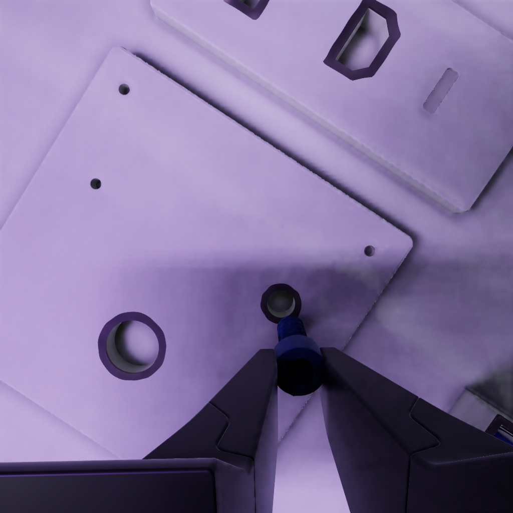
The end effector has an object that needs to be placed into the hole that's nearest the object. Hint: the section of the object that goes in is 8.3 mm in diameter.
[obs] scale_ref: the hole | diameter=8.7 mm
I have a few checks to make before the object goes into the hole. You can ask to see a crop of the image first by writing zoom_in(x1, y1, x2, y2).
zoom_in(240, 280, 350, 390)
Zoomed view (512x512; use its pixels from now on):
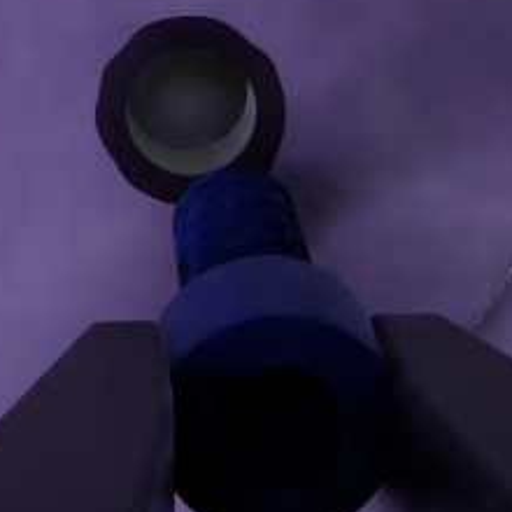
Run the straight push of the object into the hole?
No. Tilt the object's tail end 9.1° toward the top of the picture, pivoting on its leading end. Move the object 2.8 mm to the left and 7.0 mm toward the top of the picture. Then guide it straight in.
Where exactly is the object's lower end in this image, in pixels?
(233, 222)
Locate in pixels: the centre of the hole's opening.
(191, 112)
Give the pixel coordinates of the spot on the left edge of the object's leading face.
(170, 222)
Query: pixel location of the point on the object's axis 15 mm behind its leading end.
(254, 320)
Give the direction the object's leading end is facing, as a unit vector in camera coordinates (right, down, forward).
[0.00, -0.21, 0.98]
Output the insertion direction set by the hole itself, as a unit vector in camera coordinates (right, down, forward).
[0.02, -0.05, 1.00]
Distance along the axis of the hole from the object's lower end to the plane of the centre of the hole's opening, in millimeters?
Unclear from nearly end-on: about 0 to 9 mm. A side view would settle it.
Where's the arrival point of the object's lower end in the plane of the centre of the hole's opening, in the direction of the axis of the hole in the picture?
(232, 216)
